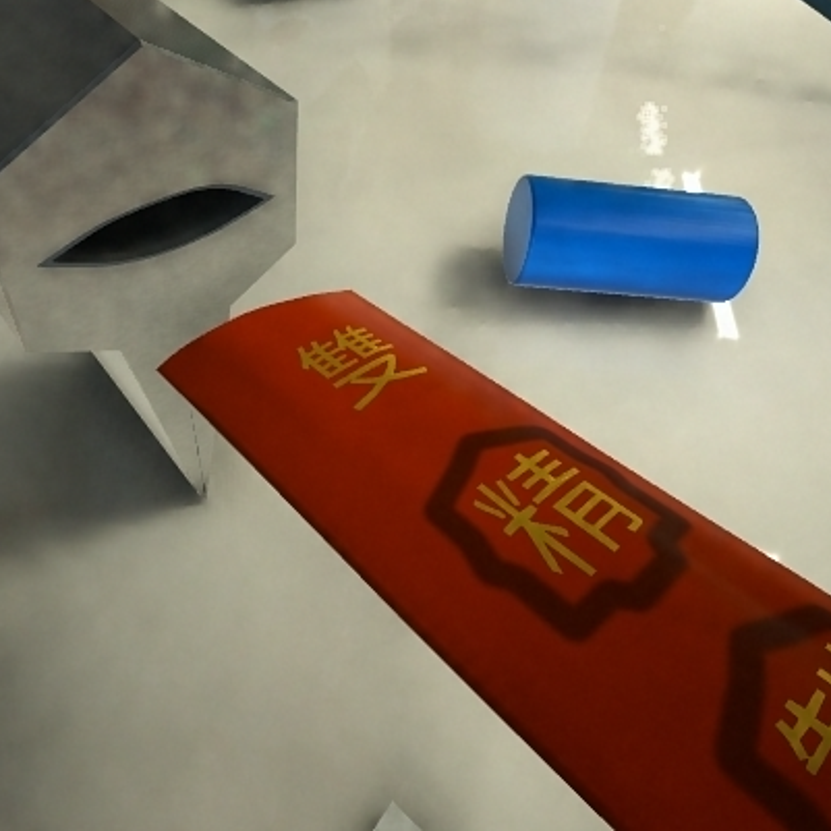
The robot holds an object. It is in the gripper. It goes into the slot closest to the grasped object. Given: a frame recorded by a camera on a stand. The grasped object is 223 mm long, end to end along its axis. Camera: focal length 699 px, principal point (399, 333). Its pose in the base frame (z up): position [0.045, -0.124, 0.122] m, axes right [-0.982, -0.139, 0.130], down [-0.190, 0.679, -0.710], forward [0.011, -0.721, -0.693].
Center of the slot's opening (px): (167, 225)
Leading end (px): (259, 323)
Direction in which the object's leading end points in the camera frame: [-0.67, -0.45, 0.59]
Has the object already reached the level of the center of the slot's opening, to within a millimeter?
No
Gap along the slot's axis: 18 mm
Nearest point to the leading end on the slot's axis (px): (247, 306)
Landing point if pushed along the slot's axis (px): (181, 243)
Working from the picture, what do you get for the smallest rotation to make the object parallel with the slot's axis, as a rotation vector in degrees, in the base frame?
[-7, -8, 0]
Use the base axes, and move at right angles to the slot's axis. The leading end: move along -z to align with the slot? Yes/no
No
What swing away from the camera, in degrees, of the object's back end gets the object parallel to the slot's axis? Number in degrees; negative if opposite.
9
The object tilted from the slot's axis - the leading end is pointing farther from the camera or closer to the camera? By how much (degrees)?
9° farther
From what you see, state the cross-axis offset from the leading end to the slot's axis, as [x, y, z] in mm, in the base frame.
[1.0, 1.2, 3.5]
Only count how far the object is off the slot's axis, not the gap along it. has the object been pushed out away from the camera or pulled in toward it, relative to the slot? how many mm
pushed out away from the camera, 4 mm
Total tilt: 10°
